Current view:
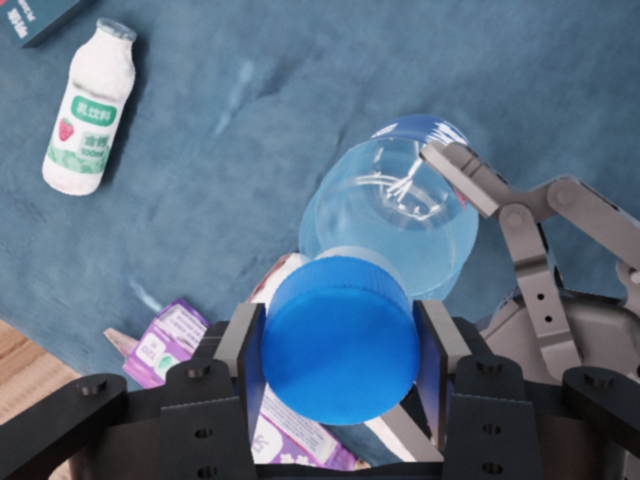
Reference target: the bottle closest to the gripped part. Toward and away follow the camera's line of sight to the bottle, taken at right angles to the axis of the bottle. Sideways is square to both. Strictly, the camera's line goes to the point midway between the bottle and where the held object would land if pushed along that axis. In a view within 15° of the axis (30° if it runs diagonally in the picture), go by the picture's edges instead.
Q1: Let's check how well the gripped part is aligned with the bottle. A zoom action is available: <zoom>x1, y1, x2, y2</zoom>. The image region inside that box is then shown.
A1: <zoom>260, 230, 510, 480</zoom>
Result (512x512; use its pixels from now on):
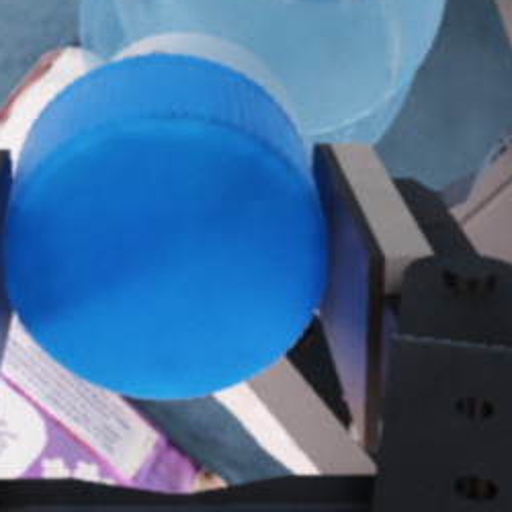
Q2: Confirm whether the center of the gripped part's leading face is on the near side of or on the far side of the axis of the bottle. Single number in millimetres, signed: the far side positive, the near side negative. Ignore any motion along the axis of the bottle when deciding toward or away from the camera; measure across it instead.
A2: -0.6
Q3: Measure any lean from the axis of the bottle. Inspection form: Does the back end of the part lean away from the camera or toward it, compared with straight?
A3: The back end leans 6.1° toward the camera.
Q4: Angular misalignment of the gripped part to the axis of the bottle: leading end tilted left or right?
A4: Left
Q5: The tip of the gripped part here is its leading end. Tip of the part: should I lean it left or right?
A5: Right.
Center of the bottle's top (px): (190, 136)
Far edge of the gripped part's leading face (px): (106, 307)
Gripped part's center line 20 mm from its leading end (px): (164, 267)
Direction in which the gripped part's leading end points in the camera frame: [0.02, -0.33, 0.94]
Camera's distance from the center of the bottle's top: 18.0 cm
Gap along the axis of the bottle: 19.0 mm
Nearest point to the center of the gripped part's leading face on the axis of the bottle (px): (161, 194)
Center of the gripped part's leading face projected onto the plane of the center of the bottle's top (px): (191, 132)
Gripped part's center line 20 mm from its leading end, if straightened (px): (124, 265)
